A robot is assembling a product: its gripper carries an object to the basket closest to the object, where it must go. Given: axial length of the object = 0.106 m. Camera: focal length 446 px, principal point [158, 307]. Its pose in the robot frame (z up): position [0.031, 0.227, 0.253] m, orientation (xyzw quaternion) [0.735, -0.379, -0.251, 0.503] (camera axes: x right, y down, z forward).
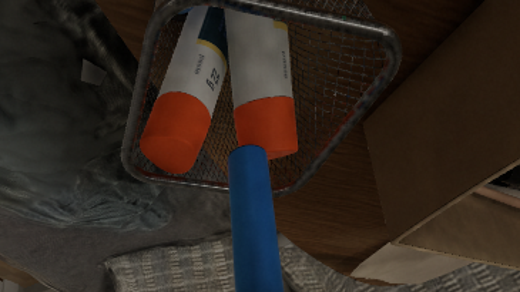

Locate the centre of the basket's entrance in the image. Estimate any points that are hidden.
[243, 122]
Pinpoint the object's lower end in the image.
[247, 158]
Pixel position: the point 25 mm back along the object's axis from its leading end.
[251, 206]
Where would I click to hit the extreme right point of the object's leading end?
[267, 155]
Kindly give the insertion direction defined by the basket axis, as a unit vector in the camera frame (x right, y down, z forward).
[-0.01, -0.93, 0.37]
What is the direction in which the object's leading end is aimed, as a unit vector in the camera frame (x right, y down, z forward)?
[0.00, -0.92, 0.39]
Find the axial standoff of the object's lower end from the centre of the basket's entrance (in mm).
12.1
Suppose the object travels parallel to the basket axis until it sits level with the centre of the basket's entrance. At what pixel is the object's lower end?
[244, 136]
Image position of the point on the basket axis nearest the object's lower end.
[245, 144]
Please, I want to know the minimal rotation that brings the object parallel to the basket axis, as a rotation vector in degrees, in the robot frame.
[2, -1, 0]
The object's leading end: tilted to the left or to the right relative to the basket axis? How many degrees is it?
0.6° right
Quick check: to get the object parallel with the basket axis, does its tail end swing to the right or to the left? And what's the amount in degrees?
0.6° right
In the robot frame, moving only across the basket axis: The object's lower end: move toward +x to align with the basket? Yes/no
yes
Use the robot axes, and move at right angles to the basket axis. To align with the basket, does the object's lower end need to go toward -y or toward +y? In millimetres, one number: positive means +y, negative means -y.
6.8
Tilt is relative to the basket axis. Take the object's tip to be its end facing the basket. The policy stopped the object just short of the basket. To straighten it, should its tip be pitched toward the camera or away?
Its tip should be pitched toward the camera.
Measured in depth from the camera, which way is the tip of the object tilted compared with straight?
Away from the camera
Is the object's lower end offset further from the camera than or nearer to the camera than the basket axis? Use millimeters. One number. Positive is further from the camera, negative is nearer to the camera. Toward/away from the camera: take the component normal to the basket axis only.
8.8
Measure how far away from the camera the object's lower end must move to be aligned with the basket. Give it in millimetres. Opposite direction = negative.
-8.8
